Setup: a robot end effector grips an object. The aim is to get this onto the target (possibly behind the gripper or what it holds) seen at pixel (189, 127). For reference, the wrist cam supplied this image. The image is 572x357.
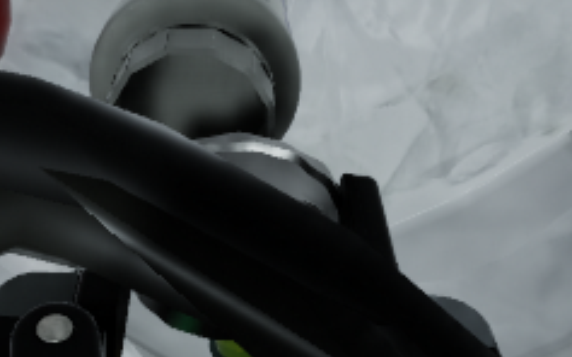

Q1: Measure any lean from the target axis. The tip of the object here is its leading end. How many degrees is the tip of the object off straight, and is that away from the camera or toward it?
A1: 16°, toward the camera

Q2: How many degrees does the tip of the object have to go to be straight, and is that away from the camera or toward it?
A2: 16°, away from the camera

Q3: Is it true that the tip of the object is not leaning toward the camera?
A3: No

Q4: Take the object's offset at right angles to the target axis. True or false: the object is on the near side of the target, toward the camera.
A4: False

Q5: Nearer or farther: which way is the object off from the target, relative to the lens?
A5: Farther

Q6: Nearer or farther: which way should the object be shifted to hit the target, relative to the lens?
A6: Nearer

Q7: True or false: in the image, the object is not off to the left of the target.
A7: True

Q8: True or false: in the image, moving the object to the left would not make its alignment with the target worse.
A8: True

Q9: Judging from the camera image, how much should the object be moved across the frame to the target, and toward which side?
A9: 9.8 mm toward the left
